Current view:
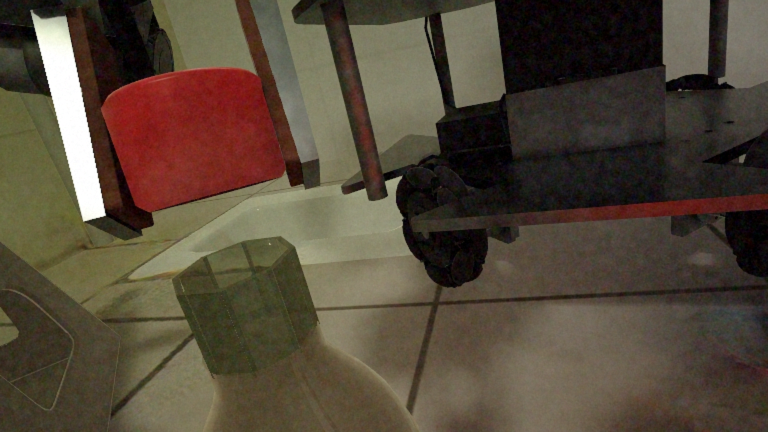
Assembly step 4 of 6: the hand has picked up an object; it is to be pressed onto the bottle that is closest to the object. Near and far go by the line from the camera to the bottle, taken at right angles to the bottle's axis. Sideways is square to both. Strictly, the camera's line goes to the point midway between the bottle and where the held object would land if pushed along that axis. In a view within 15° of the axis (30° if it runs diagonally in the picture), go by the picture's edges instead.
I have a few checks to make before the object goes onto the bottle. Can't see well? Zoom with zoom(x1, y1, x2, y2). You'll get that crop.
zoom(50, 10, 430, 390)
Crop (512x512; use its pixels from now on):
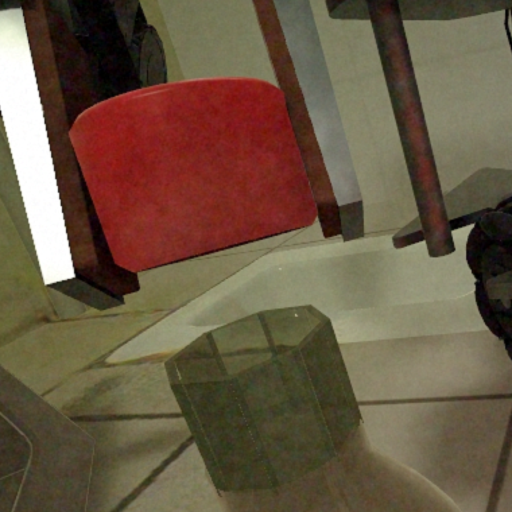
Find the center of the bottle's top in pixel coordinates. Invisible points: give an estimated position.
[247, 340]
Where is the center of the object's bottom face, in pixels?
[227, 247]
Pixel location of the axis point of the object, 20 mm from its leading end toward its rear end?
[187, 124]
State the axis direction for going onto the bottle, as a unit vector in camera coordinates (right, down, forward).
[0.22, 0.92, 0.33]
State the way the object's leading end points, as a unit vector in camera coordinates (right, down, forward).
[0.26, 0.96, 0.13]
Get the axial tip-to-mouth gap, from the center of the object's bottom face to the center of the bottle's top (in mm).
13 mm
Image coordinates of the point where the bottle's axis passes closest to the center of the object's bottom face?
[217, 260]
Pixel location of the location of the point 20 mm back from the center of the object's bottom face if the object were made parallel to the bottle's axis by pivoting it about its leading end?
[181, 122]
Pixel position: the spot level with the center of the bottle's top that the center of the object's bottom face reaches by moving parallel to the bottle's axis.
[255, 322]
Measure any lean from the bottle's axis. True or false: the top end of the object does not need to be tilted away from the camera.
True
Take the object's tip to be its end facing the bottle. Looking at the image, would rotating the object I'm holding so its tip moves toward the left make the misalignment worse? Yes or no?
Yes
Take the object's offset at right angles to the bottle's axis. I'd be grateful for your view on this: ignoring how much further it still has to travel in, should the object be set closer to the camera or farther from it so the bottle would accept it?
closer
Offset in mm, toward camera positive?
-7 mm
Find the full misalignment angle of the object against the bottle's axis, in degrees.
12°
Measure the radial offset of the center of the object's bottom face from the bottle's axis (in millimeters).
7 mm
